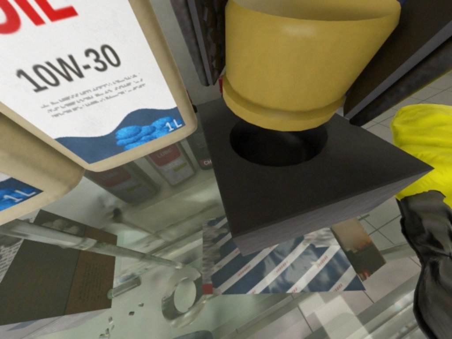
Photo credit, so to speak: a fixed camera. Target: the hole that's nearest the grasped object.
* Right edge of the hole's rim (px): [327, 132]
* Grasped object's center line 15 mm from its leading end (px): [292, 44]
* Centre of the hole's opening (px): [274, 132]
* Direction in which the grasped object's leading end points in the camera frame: [0.01, 0.50, 0.87]
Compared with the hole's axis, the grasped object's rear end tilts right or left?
Right
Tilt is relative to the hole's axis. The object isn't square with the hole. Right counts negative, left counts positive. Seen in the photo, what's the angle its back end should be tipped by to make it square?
12°
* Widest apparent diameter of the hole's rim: 99 px
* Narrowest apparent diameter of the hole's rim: 58 px
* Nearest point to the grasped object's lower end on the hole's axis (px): [277, 91]
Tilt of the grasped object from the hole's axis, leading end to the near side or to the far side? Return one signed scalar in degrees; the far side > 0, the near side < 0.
+7
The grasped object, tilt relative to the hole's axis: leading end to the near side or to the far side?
Far side
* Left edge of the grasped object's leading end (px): [224, 84]
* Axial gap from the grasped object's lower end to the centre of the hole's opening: 20 mm
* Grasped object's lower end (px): [277, 91]
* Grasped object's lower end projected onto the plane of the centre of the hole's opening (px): [273, 131]
